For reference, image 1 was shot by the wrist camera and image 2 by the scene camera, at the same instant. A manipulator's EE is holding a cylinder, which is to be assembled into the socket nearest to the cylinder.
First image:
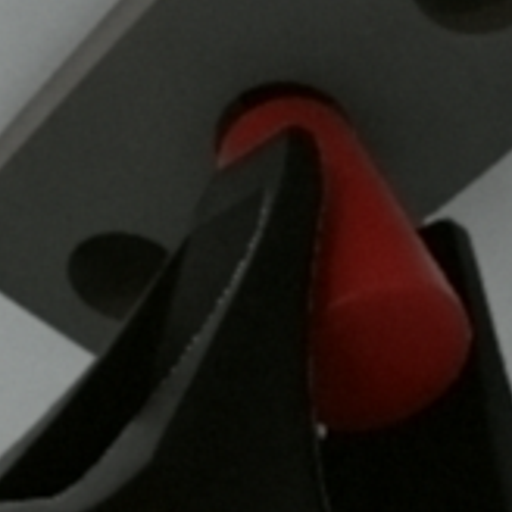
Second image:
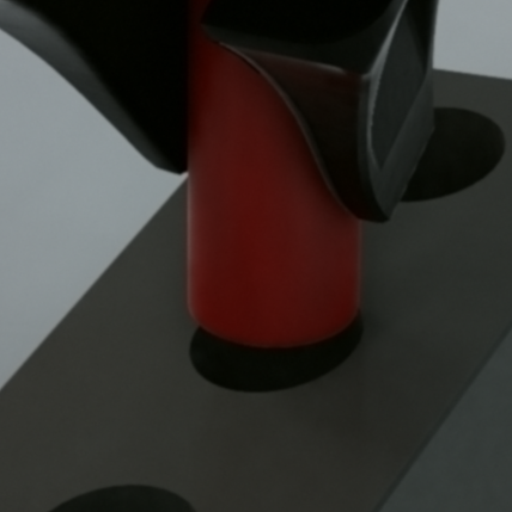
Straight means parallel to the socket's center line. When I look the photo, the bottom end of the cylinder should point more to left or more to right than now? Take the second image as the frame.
right
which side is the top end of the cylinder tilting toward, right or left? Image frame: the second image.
right
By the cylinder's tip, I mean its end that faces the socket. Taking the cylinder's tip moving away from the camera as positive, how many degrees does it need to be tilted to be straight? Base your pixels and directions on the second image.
6°
